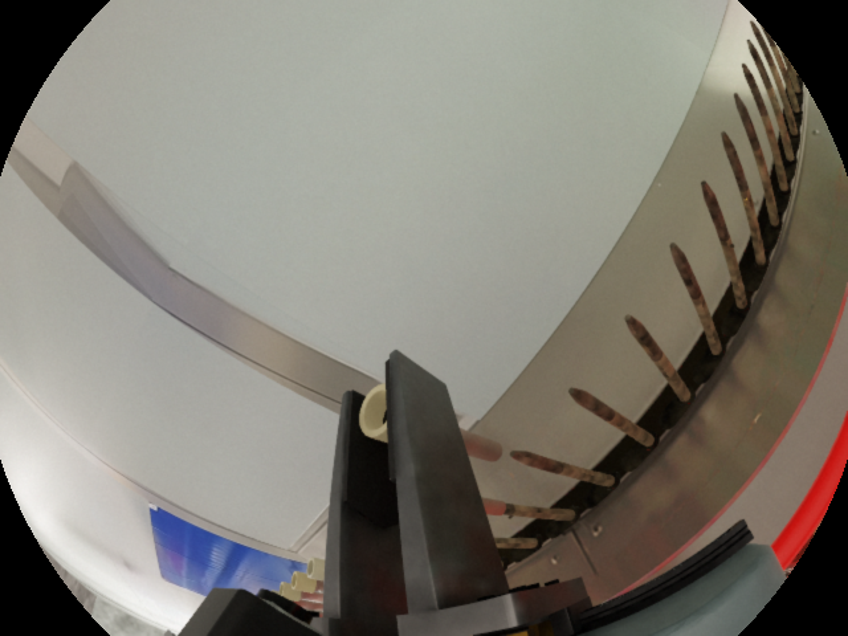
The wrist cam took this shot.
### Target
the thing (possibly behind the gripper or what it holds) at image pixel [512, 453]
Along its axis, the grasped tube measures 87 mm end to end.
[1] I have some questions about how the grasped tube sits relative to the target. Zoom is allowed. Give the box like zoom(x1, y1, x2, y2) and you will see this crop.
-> zoom(420, 380, 560, 520)
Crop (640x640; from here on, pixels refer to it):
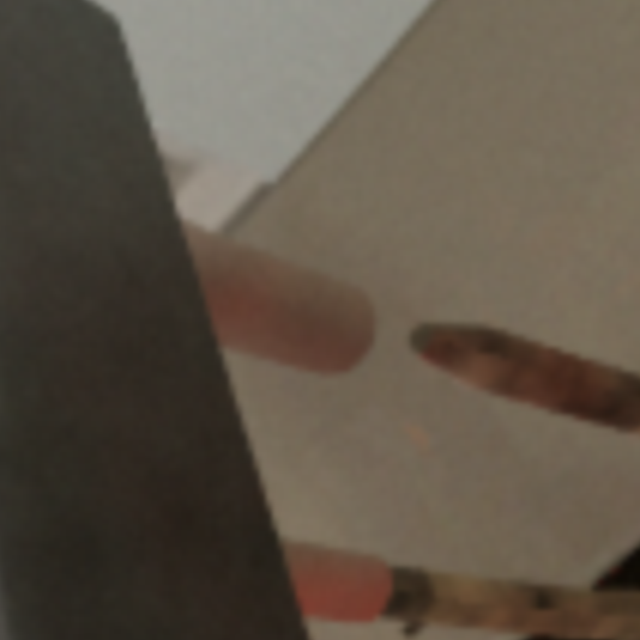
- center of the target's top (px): x=420, y=338
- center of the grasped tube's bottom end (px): x=334, y=328
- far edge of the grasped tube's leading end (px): x=295, y=315
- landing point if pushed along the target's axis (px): x=411, y=352
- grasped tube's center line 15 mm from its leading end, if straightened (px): x=248, y=299
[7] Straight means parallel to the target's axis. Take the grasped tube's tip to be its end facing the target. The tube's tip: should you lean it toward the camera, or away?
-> toward
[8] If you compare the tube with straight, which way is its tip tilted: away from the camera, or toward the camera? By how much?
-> Away from the camera, 15 degrees
